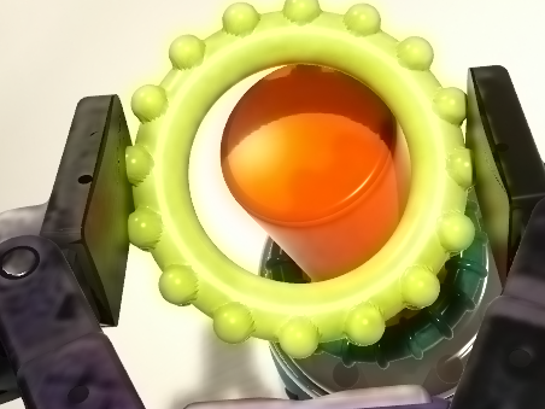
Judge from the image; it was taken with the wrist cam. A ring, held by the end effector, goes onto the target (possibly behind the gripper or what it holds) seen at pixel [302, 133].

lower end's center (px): (301,176)
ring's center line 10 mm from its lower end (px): (299,168)
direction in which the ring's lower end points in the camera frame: [0.01, 0.24, 0.97]
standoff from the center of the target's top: 0.0132 m
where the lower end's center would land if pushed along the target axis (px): (319,202)
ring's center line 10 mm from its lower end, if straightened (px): (285,155)
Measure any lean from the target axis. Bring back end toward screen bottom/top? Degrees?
Toward screen top, 16°
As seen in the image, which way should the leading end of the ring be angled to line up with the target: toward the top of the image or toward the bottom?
bottom
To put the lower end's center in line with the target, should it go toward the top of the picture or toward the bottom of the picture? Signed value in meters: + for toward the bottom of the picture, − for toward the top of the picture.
-0.0164
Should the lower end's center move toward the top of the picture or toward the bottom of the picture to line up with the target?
up
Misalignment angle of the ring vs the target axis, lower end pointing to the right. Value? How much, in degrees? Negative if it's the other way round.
-15
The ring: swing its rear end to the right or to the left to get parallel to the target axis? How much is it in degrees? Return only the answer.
15 degrees left
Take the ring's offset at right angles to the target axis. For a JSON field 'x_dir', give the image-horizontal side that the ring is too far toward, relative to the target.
right
